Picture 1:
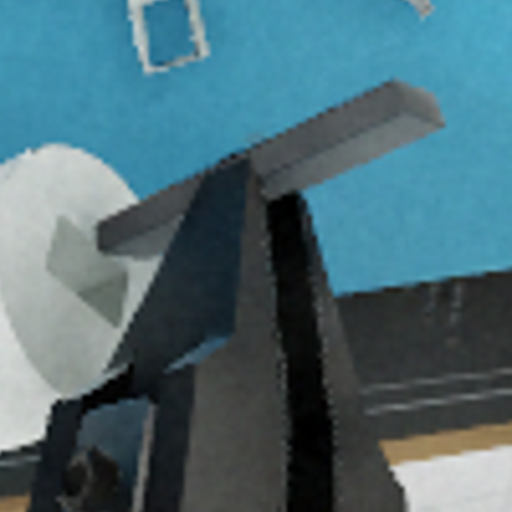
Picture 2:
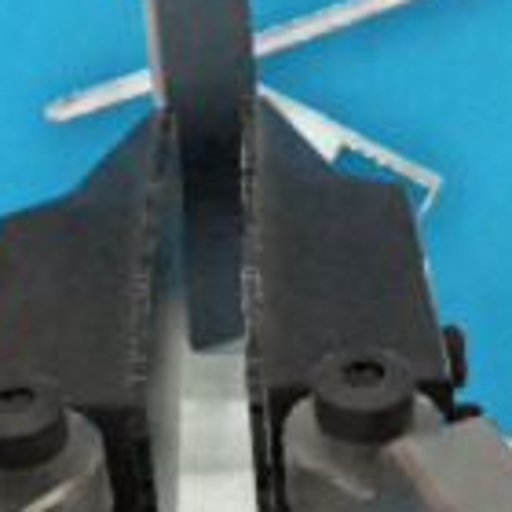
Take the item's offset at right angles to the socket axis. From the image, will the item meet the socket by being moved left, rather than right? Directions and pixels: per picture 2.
Yes
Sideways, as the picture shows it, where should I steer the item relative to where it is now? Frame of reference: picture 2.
Further left
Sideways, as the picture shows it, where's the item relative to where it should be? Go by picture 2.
Too far right
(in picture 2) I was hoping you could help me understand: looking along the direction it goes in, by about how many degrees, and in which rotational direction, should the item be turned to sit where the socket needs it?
26° clockwise
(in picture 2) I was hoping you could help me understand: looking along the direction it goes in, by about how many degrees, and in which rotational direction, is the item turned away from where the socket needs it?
26° counterclockwise
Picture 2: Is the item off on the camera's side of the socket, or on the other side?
the other side
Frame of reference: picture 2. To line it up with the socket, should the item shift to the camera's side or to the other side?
the camera's side
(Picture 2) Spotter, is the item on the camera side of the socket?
No
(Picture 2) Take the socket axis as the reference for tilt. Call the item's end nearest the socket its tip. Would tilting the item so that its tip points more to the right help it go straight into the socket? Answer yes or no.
no
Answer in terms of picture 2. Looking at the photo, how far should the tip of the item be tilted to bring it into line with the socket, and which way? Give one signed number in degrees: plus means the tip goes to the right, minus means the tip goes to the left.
-3°
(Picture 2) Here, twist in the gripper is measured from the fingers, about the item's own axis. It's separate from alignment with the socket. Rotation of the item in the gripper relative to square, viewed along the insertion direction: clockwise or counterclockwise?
Counterclockwise
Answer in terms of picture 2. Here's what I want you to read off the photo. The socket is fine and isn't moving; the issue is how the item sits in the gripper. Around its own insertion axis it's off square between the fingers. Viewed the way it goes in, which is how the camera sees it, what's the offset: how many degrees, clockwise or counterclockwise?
23 degrees counterclockwise
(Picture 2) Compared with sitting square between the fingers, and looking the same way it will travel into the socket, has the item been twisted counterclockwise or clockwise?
counterclockwise
